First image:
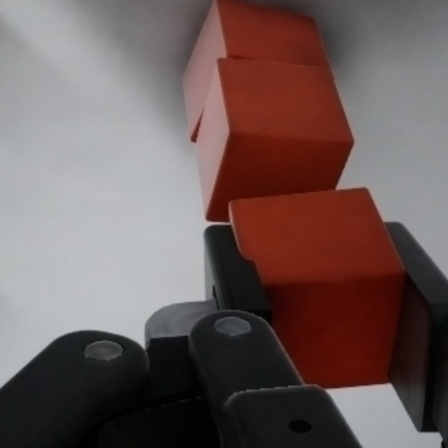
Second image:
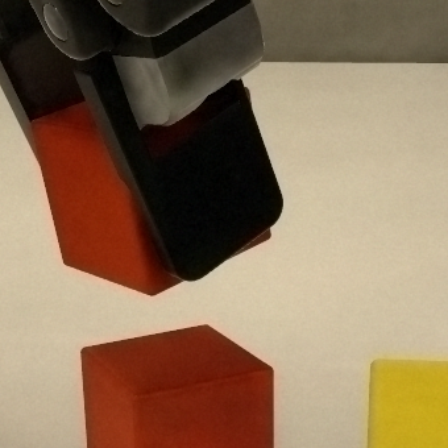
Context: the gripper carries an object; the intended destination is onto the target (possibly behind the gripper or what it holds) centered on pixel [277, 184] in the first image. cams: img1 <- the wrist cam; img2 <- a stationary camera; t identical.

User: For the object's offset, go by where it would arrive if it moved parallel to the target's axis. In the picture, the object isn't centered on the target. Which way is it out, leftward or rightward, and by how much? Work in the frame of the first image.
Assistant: Rightward, 1 mm
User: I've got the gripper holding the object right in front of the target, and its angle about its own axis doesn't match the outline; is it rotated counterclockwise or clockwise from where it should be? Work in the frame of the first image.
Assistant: It's rotated 13° counterclockwise from where it should be.
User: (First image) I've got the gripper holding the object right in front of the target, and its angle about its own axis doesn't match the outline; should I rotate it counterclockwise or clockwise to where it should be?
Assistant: Rotate it 13° clockwise.
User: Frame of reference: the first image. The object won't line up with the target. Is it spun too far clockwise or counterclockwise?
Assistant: It's spun 13° too far counterclockwise.
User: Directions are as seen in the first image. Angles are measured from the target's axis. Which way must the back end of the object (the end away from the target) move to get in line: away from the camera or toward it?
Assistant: Away from the camera
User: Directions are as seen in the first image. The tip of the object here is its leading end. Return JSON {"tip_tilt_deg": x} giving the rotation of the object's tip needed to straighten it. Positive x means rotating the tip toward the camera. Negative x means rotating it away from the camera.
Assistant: {"tip_tilt_deg": 10}
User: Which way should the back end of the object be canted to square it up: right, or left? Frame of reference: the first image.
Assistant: It should be canted left.
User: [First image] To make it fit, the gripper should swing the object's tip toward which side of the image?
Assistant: Right
